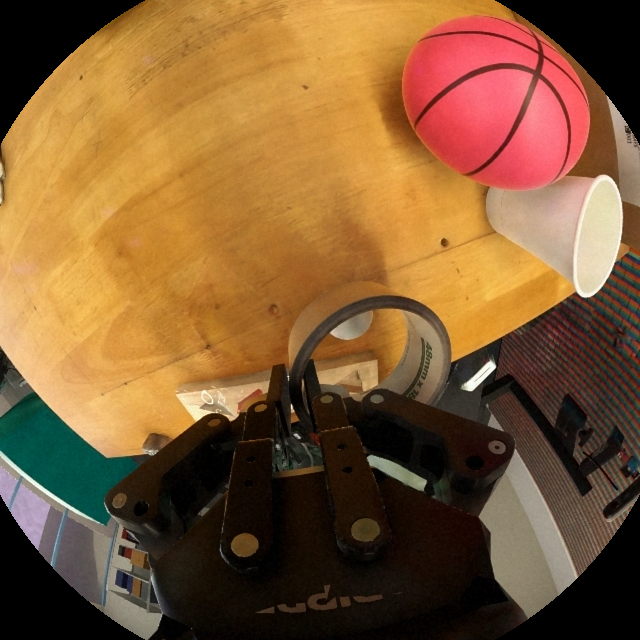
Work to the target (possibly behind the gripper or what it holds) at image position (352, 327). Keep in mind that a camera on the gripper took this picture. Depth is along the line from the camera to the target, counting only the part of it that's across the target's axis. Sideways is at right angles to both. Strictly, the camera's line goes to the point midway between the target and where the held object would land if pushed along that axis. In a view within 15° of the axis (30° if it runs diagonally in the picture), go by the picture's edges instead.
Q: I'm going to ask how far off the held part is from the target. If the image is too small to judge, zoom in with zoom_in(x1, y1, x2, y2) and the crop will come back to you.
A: zoom_in(270, 230, 460, 420)
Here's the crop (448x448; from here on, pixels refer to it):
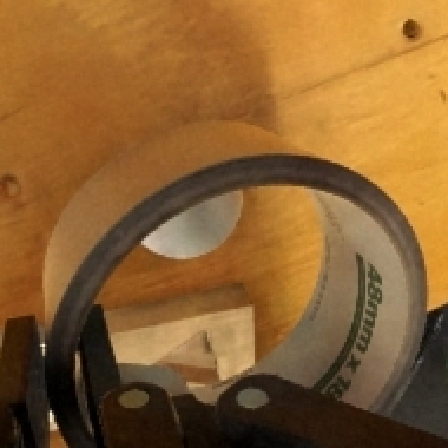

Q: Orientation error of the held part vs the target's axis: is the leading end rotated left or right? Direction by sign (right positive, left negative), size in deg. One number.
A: -7

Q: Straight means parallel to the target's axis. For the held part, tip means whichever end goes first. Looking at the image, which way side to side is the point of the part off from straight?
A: Left

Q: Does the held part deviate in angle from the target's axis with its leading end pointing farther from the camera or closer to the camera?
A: Farther

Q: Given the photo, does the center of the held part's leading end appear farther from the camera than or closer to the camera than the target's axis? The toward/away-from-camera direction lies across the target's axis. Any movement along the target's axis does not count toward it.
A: Farther

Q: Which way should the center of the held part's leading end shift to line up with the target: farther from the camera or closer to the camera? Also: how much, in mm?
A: 7.1 mm closer
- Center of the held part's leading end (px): (202, 277)
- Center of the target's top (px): (194, 229)
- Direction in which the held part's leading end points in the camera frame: [-0.14, -0.29, 0.95]
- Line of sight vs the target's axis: 35 deg
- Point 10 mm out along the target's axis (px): (201, 248)
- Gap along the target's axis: 13.9 mm
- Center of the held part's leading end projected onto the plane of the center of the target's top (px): (192, 250)
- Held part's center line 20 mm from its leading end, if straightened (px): (218, 322)
